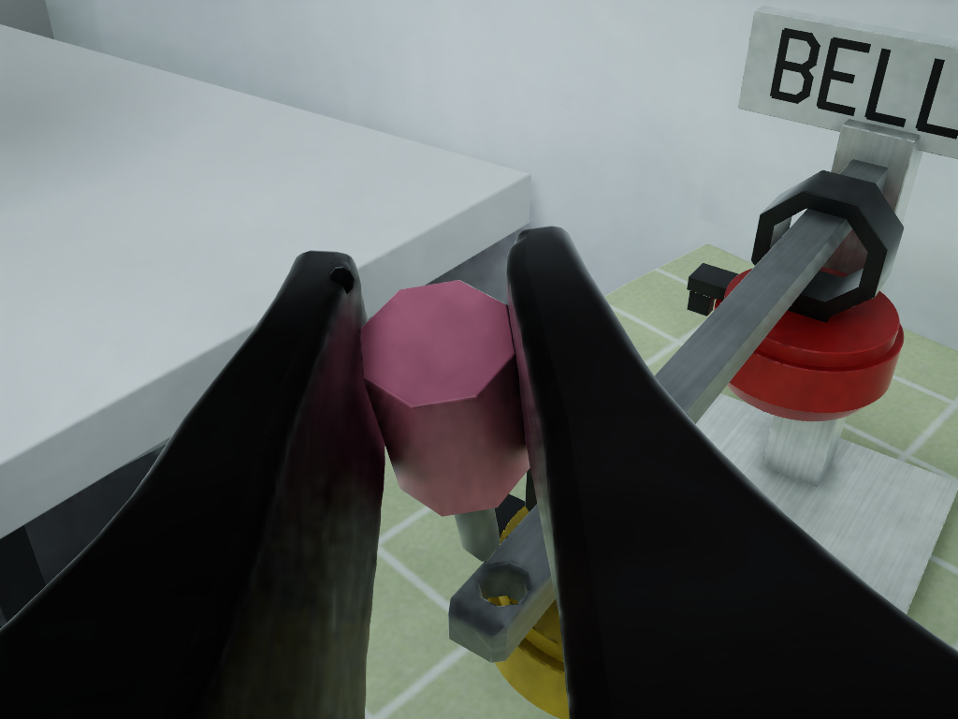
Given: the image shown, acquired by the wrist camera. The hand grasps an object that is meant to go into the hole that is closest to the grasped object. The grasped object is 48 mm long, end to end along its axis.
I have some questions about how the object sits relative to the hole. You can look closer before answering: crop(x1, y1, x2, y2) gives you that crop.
crop(360, 350, 700, 690)
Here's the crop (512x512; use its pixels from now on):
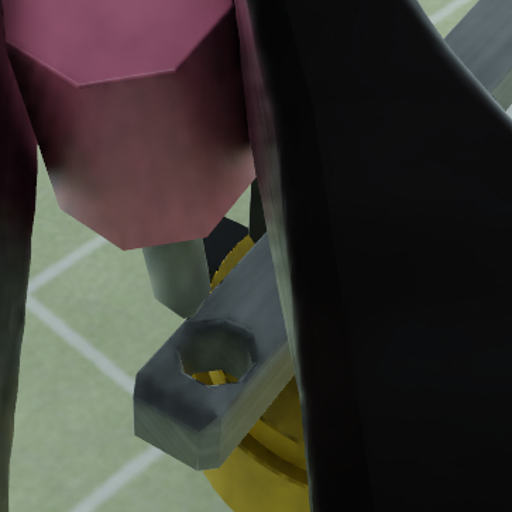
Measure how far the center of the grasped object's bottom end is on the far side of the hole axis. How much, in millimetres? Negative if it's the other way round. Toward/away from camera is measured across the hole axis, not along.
3
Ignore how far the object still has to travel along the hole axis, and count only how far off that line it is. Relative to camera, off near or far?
Far
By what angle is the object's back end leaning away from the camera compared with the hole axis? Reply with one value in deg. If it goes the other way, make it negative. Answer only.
-18
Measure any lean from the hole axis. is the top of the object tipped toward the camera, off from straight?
yes
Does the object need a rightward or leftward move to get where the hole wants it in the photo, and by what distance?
Rightward, 3 mm
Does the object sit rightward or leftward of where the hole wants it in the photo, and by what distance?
Leftward, 3 mm
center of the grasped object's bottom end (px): [187, 308]
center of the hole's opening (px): [215, 351]
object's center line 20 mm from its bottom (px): [162, 198]
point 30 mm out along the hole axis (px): [225, 88]
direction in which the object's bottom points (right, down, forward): [0.10, 0.60, 0.80]
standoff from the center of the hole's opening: 2 mm
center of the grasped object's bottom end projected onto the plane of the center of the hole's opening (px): [186, 325]
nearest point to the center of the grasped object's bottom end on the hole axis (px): [216, 334]
